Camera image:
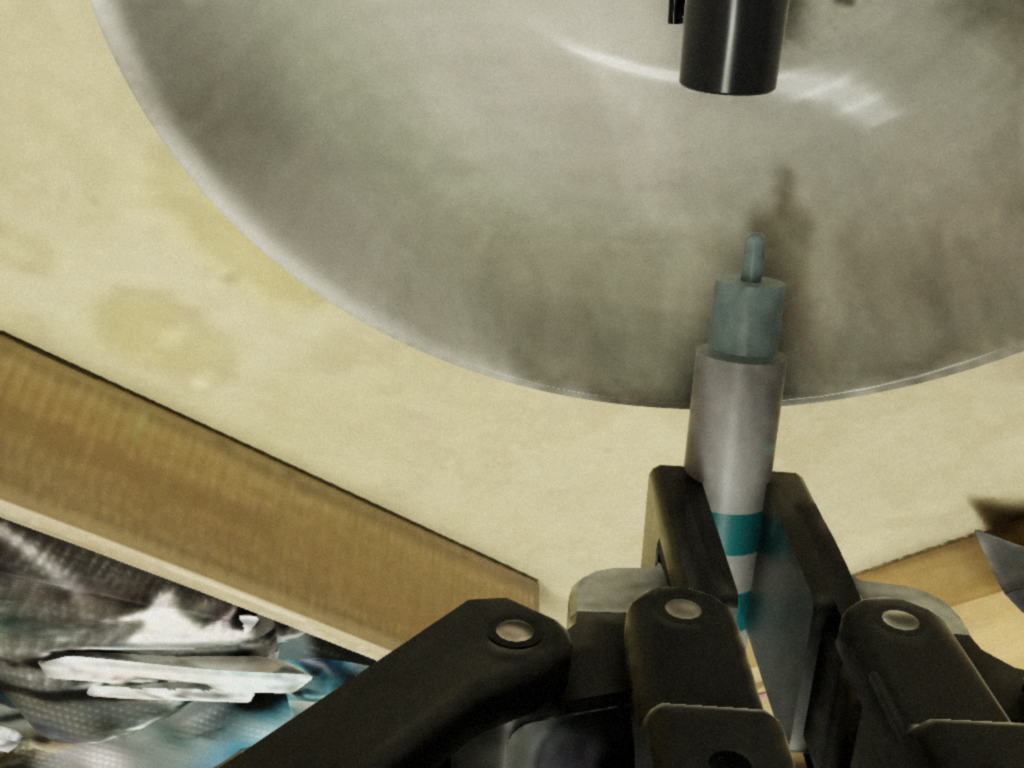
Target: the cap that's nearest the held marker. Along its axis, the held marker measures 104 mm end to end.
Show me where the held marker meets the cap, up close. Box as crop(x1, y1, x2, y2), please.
crop(554, 10, 1024, 480)
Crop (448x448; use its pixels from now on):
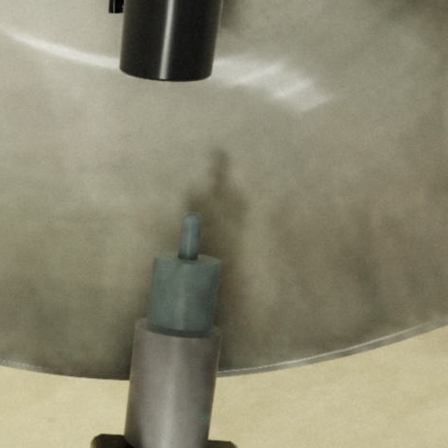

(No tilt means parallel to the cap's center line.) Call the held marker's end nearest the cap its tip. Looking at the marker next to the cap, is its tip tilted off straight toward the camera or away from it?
Its tip is tilted off away from the camera.

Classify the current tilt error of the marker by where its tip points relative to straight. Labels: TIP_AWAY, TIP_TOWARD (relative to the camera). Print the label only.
TIP_AWAY

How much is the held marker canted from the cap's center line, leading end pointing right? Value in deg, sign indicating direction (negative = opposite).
0

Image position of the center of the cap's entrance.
[164, 72]

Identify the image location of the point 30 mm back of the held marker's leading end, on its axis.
[169, 414]

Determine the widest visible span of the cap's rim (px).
81 px

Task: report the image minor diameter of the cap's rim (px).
15 px

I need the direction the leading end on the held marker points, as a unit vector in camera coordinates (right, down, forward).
[0.06, -0.96, -0.27]

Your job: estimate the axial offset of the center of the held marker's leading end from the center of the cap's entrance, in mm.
18.5 mm

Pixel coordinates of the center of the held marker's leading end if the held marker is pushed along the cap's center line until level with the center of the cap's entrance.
[210, 77]

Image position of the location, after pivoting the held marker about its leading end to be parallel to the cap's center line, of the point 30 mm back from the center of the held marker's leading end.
[168, 401]
